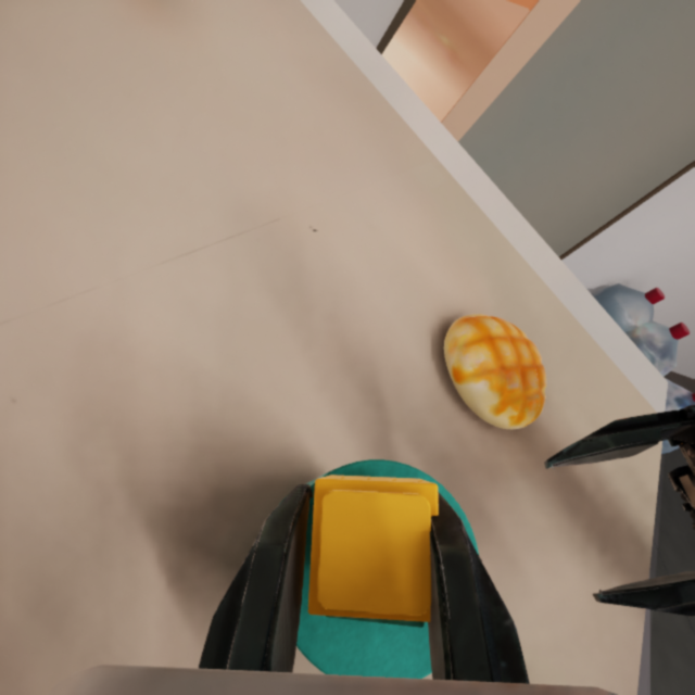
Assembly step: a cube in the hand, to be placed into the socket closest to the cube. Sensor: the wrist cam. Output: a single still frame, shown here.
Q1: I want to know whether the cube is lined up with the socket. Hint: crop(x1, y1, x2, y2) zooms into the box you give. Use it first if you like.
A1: crop(190, 310, 530, 650)
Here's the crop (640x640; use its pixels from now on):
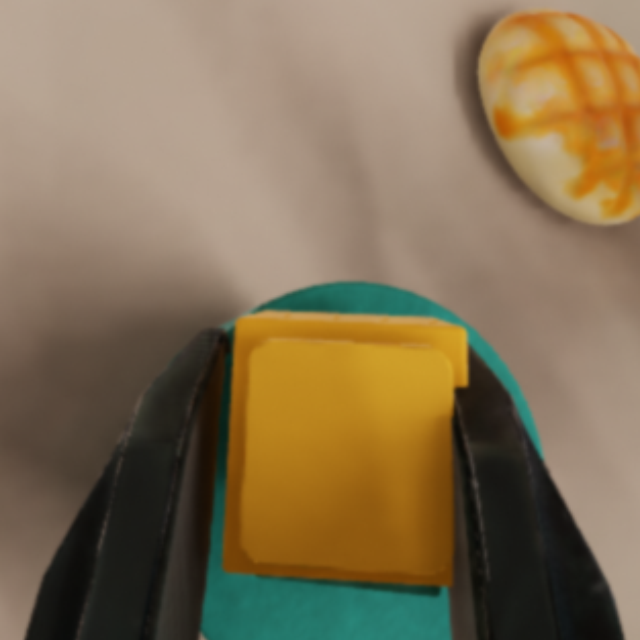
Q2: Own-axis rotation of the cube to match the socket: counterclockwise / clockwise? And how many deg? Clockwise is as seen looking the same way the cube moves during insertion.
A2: 4.6° clockwise
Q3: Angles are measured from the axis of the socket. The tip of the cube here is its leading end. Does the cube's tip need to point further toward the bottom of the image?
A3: Yes
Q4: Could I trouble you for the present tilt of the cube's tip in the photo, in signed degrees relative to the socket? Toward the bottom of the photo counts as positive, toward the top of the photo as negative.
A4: -2.0°
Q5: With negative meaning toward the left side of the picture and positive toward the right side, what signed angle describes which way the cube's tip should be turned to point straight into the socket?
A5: -8.2°
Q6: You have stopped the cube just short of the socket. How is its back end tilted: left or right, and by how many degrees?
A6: Left, 8.2°
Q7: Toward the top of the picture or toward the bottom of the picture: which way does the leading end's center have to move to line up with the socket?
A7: Down
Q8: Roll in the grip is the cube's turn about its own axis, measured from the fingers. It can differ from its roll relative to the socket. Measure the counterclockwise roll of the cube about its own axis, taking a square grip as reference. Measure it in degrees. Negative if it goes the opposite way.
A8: -0.7
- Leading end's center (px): (346, 407)
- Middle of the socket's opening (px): (356, 483)
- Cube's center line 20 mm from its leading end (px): (347, 425)
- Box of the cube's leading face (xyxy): [252, 310, 438, 511]
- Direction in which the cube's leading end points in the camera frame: [0.06, 0.25, 0.97]
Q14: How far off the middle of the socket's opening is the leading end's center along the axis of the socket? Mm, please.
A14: Can't tell exactly when looking along the axis: probably 0 to 16 mm. A look from the side would settle it.
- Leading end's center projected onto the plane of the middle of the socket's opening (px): (340, 402)
